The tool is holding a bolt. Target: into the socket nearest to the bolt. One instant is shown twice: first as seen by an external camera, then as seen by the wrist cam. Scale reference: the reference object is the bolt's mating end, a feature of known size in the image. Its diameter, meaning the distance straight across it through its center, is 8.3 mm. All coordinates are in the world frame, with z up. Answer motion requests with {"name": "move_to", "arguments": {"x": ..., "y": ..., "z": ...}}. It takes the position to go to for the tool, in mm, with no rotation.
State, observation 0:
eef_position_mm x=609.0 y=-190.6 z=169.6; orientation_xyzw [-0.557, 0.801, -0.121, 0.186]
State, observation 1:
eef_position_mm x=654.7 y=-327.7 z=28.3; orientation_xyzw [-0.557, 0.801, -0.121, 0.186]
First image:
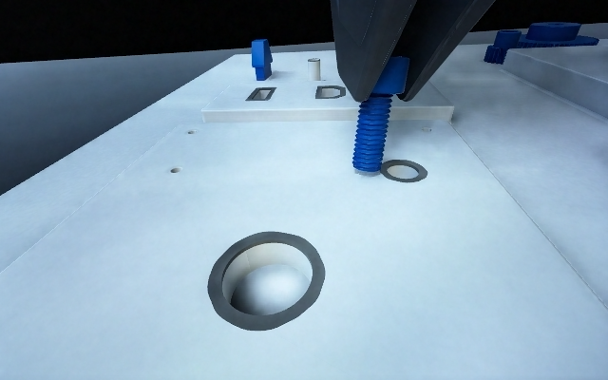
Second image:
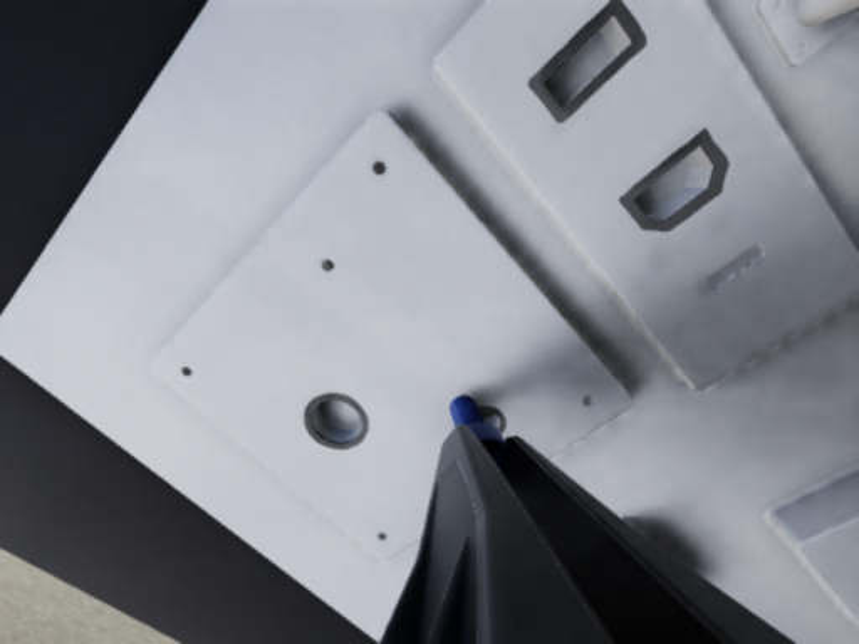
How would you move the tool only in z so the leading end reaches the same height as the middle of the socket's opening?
{"name": "move_to", "arguments": {"x": 654.7, "y": -327.7, "z": 26.6}}
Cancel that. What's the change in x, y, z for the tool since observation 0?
x=45.7 y=-137.1 z=-141.3
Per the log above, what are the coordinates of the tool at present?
x=654.7 y=-327.7 z=28.3
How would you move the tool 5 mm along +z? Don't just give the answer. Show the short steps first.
Now at x=654.7 y=-327.7 z=28.3
Move by x=0.0 y=0.0 z=5.0
x: 654.7 + 0.0 = 654.7
y: -327.7 + 0.0 = -327.7
z: 28.3 + 5.0 = 33.3
So: {"name": "move_to", "arguments": {"x": 654.7, "y": -327.7, "z": 33.3}}
